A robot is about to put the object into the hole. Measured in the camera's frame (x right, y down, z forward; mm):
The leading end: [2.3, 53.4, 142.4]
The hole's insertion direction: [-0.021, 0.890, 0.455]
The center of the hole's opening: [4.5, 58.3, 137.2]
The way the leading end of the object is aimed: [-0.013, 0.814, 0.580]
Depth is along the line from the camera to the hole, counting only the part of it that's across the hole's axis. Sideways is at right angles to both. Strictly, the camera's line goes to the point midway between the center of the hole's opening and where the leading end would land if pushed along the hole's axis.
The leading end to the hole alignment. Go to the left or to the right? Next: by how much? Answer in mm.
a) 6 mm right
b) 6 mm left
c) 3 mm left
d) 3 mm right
d
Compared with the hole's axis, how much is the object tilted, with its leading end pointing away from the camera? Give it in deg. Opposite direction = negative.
+8.4
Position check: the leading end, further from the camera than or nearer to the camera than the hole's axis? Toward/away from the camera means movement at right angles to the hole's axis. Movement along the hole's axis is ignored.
further
